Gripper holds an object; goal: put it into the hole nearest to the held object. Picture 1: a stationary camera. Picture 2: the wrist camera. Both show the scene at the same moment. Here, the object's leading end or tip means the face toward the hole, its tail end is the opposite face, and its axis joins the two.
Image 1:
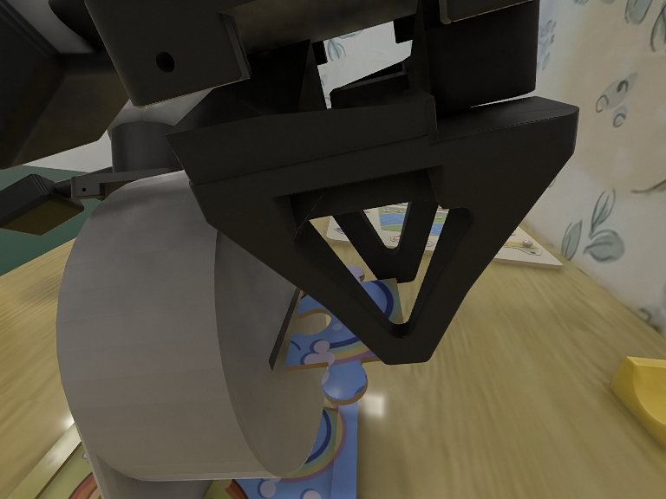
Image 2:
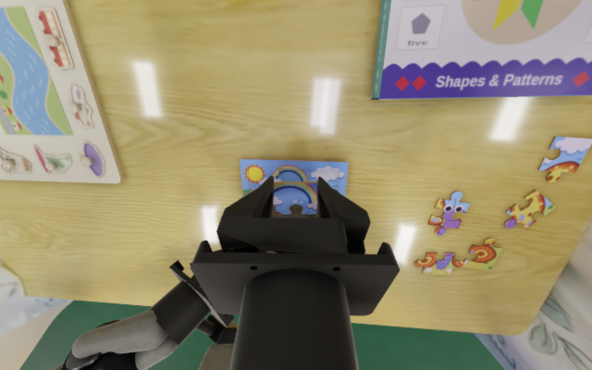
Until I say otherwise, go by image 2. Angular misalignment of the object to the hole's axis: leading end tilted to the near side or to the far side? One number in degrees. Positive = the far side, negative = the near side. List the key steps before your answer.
If it were straight, the object would be seen about 43° from end-on
It's seen about 42° from end-on
Its tail end leans 43 - 42 = 1° to the near side, so its leading end points to the far side
So: 1
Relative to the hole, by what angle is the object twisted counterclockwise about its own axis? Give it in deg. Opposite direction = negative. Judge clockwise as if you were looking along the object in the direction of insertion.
6
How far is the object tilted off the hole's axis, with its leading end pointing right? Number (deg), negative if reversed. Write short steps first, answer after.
Leading end at [296, 213]
30 mm back along its center line: [295, 192]
If it were straight, that would be at [296, 192]
The difference has a component of 0.4 px left
At about 1.03 px/mm, that's 0.4 / 1.03 = 0.4 mm
Its tail end leans asin(0.4 / 30) = 1° that way, so its leading end points right
So: 1
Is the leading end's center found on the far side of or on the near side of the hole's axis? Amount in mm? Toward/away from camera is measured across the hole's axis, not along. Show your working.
Image 2: leading end at [296, 213], hole at [285, 216]
Image 1: leading end at [295, 325], hole at [293, 302]
Let g be the gap along the axis, d the offset away from image 2's camera, and s the offset to the right in image 2
s ≈ 12.0 mm
In image 2 it looks 2.6 mm out along the axis: 0.68 g + 0.73 d - 0.03 s = 2.6
In image 1 it looks -0.3 mm out along the axis: 0.95 g + 0.19 d - 0.23 s = -0.3
Solving: g = 2.2 mm, d = 2.0 mm
So: Far side, 2.0 mm
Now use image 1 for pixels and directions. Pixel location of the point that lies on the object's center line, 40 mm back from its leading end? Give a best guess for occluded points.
[395, 312]
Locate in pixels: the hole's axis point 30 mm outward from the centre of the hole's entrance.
[363, 294]
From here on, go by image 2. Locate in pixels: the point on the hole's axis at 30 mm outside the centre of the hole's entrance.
[283, 195]
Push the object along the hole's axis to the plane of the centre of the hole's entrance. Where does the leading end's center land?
[296, 215]
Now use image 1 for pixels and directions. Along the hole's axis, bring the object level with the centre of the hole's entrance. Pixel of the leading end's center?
[290, 326]
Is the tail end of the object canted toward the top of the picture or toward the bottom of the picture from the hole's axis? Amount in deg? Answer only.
Up, 1°
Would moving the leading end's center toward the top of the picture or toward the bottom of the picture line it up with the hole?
Up
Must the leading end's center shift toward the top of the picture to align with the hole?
Yes
